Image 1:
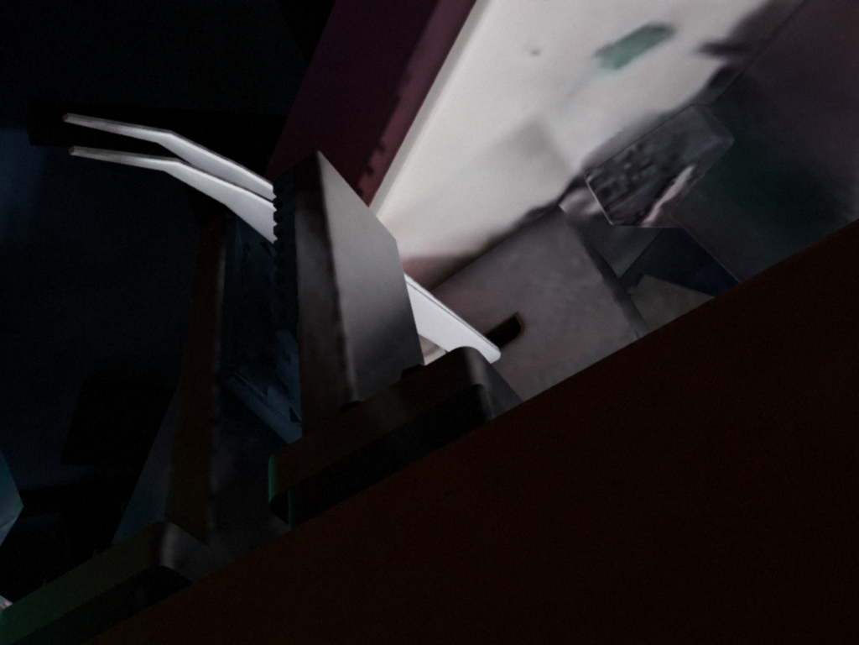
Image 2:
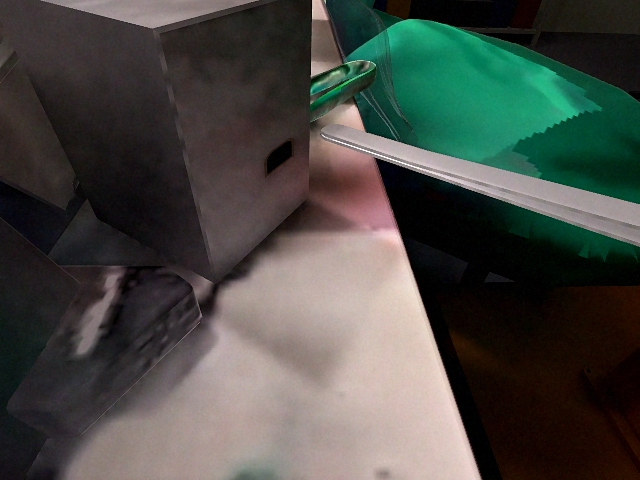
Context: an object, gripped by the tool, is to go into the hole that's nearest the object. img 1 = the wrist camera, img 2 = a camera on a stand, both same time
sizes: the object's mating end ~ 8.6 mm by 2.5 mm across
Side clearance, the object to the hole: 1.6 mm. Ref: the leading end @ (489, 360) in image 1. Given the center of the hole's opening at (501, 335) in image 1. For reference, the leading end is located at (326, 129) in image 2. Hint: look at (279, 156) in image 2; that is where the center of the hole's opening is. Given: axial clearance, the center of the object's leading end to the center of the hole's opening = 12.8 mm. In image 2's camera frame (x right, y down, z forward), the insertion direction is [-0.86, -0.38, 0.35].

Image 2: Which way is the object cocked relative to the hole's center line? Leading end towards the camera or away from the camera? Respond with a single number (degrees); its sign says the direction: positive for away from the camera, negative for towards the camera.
1
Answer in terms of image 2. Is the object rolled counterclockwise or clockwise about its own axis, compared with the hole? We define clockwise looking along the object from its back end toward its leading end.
Clockwise
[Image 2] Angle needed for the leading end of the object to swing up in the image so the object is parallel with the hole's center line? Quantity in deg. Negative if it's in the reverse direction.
1
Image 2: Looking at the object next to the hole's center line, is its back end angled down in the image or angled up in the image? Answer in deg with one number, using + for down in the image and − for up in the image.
-1
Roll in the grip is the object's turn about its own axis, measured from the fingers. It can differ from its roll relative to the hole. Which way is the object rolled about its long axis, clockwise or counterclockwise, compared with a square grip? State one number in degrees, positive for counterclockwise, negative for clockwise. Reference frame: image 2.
-2
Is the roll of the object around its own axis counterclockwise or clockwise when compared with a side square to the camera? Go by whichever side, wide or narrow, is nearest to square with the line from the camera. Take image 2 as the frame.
Counterclockwise
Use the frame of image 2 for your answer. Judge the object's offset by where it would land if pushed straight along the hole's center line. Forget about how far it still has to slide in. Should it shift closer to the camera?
No
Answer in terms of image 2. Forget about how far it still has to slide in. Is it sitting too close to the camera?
Yes
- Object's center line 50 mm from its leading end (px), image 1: (397, 300)
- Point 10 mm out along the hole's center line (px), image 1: (486, 324)
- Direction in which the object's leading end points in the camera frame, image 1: [0.44, 0.28, 0.85]
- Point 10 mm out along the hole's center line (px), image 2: (310, 167)
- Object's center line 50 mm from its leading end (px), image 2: (538, 191)
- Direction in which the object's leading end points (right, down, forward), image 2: [-0.85, -0.36, 0.38]
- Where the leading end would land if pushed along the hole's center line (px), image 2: (284, 116)
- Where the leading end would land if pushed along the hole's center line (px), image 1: (508, 373)
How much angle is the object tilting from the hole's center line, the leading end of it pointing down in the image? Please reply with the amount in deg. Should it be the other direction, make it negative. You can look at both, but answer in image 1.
-1
